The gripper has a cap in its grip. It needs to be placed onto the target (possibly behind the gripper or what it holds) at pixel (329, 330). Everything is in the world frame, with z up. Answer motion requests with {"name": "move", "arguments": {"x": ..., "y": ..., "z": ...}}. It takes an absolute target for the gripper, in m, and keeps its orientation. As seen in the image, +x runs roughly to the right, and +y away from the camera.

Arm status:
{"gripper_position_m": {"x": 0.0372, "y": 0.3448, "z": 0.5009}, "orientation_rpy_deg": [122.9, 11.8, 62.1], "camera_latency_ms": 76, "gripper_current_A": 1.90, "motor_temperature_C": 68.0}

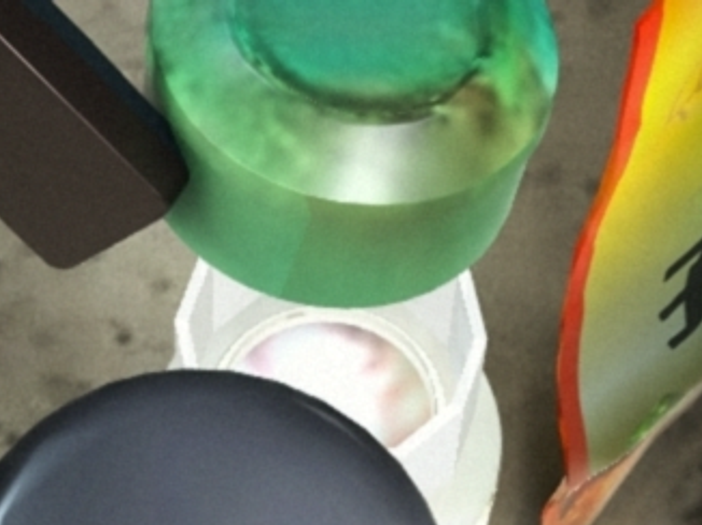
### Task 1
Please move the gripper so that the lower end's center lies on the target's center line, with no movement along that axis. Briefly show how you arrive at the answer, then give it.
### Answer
Now at {"x": 0.0372, "y": 0.3448, "z": 0.5009}
Move by {"x": 0.0012, "y": -0.0064, "z": 0.0000}
x: 0.0372 + 0.0012 = 0.0384
y: 0.3448 - 0.0064 = 0.3384
z: 0.5009 + 0.0000 = 0.5009
Answer: {"name": "move", "arguments": {"x": 0.0384, "y": 0.3384, "z": 0.5009}}

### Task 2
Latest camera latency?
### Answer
76 ms
